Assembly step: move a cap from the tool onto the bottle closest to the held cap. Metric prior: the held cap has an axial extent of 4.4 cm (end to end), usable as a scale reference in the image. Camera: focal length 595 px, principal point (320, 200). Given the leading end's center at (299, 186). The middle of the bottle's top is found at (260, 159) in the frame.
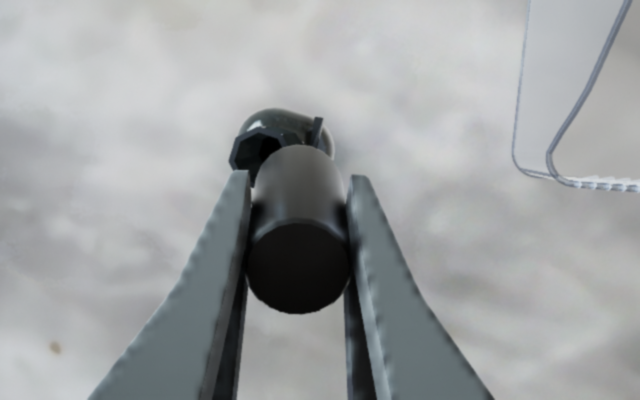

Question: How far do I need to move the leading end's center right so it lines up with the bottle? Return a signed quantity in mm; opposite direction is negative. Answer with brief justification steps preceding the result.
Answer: Leading end at (299, 186), bottle at (260, 159)
Gap along the axis ≈ 5.1 mm
Pushed straight on, it lands at (300, 184)
Its miss has a component of 40.1 px right
Scale that way ≈ 4.04 px/mm
Offset = 40.1 / 4.04 = 9.9 mm
So: -9.9
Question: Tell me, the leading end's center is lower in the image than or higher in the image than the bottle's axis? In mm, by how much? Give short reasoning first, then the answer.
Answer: Leading end at (299, 186), bottle at (260, 159)
Gap along the axis ≈ 5.1 mm
Pushed straight on, it lands at (300, 184)
Its miss has a component of 25.0 px down in the image
Scale that way ≈ 4.06 px/mm
Offset = 25.0 / 4.06 = 6.2 mm
So: Lower, 6.2 mm
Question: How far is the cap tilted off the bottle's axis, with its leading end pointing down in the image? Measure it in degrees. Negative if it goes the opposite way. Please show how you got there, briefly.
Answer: Leading end at (299, 186)
30 mm back along its center line: (298, 236)
If it were straight, that would be at (285, 200)
The difference has a component of 37.2 px down in the image
At about 5.24 px/mm, that's 37.2 / 5.24 = 7.1 mm
Its rear end leans asin(7.1 / 30) = 14° that way, so its leading end points up in the image
So: -14
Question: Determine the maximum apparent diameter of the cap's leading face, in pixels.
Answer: 86 px
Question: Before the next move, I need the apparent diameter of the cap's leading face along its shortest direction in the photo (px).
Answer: 81 px
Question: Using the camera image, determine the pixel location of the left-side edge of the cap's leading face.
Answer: (255, 187)
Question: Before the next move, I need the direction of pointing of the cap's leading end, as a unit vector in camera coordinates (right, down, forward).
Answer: [-0.03, -0.34, 0.94]
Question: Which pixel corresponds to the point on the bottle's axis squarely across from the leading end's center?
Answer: (257, 160)
